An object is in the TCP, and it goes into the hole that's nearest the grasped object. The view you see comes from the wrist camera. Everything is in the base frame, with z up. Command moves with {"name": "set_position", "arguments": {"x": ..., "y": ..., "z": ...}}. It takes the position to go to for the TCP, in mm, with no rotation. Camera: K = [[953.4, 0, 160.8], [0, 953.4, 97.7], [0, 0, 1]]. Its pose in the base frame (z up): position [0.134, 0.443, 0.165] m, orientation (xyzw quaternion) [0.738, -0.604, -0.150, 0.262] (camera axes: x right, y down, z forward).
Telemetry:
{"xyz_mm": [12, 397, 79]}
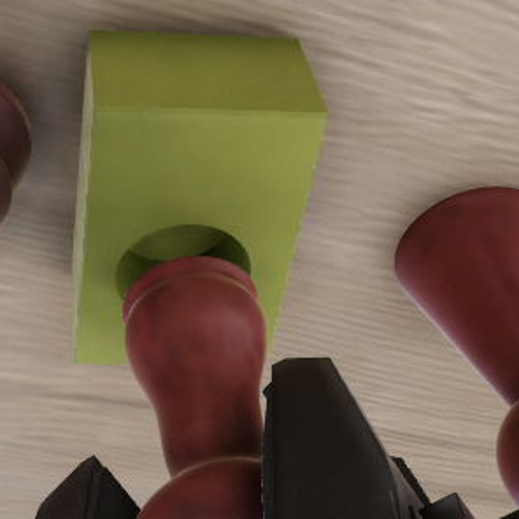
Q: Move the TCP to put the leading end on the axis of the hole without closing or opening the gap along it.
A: {"name": "set_position", "arguments": {"x": 8, "y": 396, "z": 79}}
